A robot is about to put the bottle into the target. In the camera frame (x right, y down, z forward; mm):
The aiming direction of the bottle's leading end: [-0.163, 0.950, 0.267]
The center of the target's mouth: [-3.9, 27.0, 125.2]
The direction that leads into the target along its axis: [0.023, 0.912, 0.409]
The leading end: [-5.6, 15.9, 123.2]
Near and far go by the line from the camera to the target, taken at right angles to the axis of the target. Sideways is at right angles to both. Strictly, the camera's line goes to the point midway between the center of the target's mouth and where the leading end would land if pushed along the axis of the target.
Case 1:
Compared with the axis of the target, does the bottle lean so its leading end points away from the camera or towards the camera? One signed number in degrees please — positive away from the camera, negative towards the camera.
-8

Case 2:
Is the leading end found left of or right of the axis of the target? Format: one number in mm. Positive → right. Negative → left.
-1

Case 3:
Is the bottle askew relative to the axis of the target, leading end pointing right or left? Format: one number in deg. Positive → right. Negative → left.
-11

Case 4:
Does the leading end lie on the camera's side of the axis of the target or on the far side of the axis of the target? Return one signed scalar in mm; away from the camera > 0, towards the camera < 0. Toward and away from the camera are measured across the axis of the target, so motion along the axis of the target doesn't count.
+3
